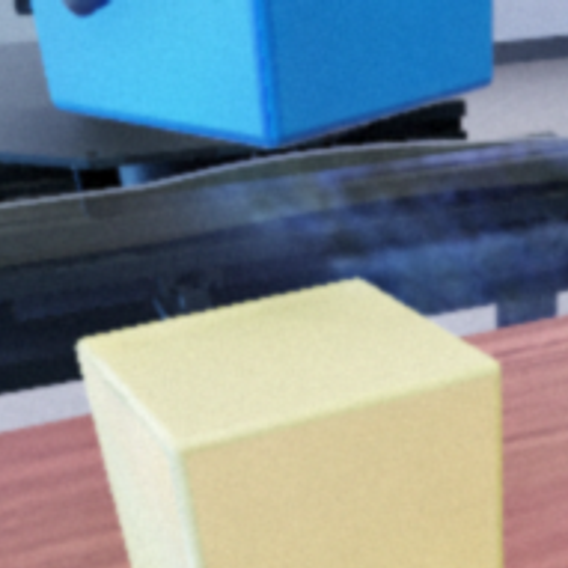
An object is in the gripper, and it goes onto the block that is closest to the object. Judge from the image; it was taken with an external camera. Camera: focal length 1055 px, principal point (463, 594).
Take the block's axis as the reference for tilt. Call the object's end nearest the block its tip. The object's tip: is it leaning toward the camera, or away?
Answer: away
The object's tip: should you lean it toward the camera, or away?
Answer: toward
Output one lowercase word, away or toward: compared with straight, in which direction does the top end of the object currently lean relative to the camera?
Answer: toward
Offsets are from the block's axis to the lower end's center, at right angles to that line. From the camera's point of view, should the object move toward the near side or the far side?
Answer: Toward the near side.
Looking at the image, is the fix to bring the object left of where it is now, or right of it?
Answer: The fix is to bring it left.
